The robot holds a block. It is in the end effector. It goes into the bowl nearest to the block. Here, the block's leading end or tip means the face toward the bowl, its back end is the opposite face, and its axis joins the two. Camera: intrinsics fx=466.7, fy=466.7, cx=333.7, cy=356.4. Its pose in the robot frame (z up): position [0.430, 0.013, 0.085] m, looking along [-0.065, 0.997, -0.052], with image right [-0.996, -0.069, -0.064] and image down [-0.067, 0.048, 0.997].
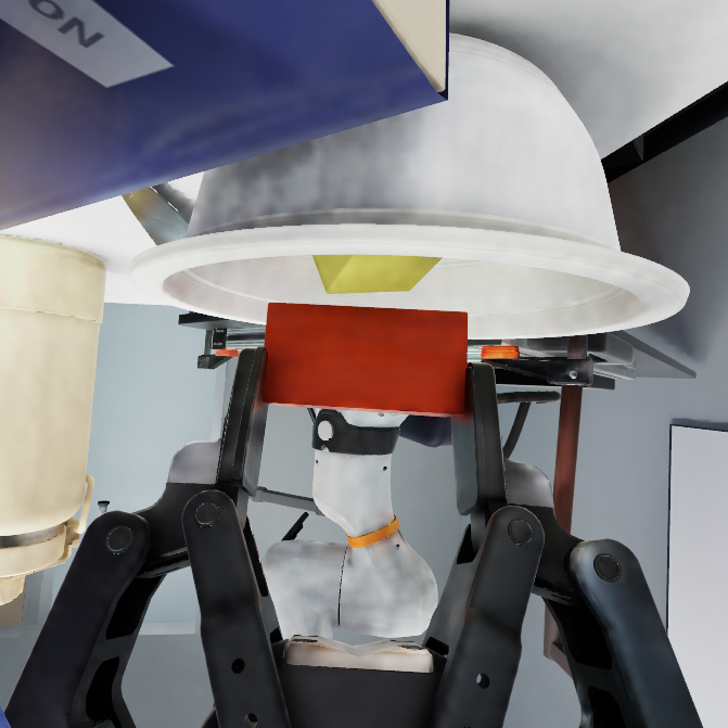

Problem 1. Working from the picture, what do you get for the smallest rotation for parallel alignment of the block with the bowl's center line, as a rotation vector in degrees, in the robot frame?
[-5, -1, 0]

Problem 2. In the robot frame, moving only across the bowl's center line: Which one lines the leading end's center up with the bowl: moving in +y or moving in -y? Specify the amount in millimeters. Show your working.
Move right ≈ 6.8 mm, along [-0.99, -0.15, 0.00]
Move away from the camera ≈ 6.4 mm, along [-0.15, 0.99, 0.00]
y: 6.8 × -0.15 + 6.4 × 0.99 = 5.3 mm
Final answer: 5.3 mm +y

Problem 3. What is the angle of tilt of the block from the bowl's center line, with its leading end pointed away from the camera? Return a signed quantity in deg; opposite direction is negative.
+5

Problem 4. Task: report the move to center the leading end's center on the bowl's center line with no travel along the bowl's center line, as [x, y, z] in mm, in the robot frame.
[-7.7, 5.3, 0.0]

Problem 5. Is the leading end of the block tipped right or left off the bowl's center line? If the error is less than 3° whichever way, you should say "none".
none

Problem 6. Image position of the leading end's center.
[366, 316]

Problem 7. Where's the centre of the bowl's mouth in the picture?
[387, 312]

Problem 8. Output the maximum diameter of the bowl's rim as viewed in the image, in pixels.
476

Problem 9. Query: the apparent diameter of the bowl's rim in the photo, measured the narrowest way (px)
81

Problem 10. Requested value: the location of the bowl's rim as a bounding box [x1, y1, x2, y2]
[163, 252, 639, 336]

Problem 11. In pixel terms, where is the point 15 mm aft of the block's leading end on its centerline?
[363, 363]

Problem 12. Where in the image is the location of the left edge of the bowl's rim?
[182, 301]

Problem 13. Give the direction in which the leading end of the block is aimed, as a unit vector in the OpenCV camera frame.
[0.07, -0.99, 0.15]

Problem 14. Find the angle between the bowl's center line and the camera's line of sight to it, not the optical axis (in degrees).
81

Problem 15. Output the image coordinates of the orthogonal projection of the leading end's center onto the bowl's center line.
[387, 320]

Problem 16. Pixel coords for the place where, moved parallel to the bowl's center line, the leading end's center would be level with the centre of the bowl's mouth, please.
[366, 308]
